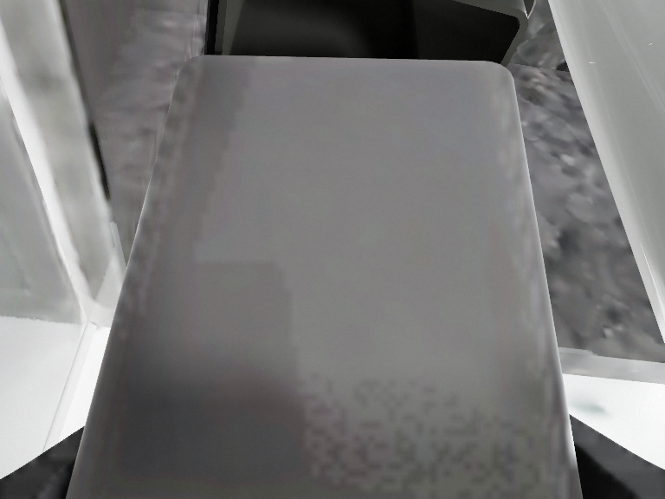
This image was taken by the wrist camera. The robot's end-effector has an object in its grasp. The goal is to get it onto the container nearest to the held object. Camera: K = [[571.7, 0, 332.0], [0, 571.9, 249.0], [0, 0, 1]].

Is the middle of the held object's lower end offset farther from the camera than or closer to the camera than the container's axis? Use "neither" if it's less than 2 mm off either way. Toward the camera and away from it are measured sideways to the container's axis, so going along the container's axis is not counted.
farther
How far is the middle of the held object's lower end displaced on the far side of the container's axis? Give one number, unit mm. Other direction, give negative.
15
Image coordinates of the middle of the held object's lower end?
(343, 165)
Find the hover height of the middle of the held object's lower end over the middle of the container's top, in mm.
5 mm
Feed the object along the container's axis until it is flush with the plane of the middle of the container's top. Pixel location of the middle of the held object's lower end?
(344, 151)
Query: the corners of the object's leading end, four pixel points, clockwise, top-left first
(170, 52), (522, 59), (460, 242), (228, 234)
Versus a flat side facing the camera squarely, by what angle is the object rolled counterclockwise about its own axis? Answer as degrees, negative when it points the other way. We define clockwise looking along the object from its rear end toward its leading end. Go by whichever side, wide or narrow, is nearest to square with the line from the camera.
1.5
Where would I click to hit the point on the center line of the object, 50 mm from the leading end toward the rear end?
(334, 363)
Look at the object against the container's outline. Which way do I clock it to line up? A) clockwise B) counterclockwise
A
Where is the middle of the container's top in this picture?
(347, 101)
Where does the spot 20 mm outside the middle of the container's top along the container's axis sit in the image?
(345, 161)
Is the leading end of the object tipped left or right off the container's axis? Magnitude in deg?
right, 0.5°
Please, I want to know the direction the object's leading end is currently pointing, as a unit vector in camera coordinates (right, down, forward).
[0.05, -0.86, 0.51]
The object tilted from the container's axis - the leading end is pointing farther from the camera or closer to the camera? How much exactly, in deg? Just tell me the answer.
closer, 7.9°
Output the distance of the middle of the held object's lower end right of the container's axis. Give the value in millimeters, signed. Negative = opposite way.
0
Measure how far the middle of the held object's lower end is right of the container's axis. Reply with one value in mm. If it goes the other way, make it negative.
0
